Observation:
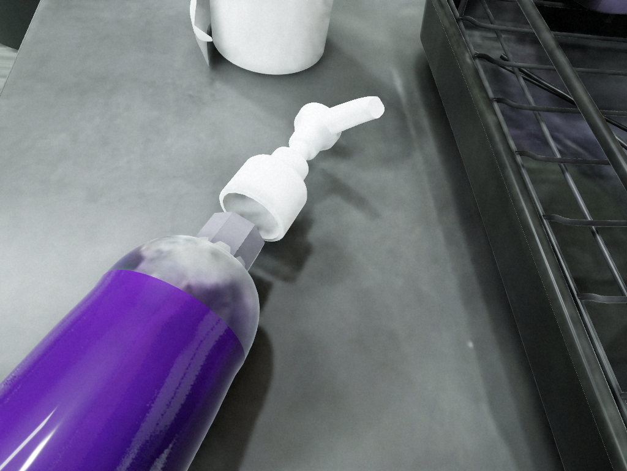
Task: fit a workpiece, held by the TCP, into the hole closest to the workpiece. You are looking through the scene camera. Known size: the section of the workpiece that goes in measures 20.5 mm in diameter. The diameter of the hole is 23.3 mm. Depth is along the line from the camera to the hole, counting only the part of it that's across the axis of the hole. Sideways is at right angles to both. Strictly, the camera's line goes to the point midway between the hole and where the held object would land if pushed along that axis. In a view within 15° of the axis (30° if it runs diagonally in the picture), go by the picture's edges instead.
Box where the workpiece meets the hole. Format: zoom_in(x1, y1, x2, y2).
zoom_in(50, 100, 390, 440)
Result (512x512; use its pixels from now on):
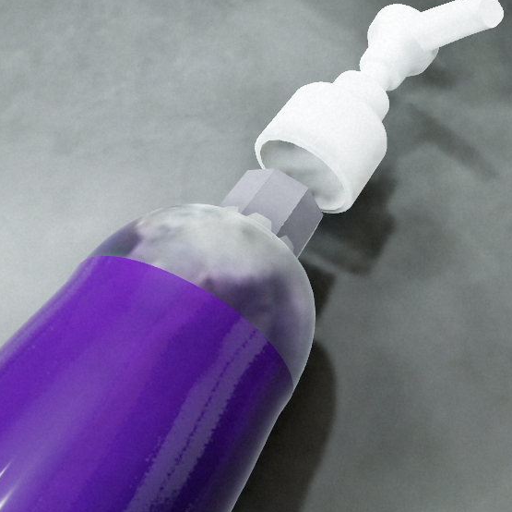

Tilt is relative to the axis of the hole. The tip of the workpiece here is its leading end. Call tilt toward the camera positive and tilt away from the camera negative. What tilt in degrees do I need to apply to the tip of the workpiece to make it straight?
+11°

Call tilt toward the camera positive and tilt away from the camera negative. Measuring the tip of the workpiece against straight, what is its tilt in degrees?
-11°

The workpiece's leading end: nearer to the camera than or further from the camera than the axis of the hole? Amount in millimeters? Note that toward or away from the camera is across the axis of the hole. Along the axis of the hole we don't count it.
further, 5.8 mm

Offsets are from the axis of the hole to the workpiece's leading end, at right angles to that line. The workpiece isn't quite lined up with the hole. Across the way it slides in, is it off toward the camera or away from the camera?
away

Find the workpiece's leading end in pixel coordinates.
(281, 202)

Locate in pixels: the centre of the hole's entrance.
(302, 176)

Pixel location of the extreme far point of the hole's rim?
(289, 193)

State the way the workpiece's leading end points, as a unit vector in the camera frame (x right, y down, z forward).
[0.35, -0.67, 0.66]

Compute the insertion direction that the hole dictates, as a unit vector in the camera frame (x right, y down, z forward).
[0.45, -0.74, 0.50]

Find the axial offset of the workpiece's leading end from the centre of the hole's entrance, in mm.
6.0 mm

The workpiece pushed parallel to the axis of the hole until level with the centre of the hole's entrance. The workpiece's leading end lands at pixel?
(295, 184)

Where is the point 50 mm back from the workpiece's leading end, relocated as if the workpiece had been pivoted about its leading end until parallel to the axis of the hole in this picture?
(143, 389)
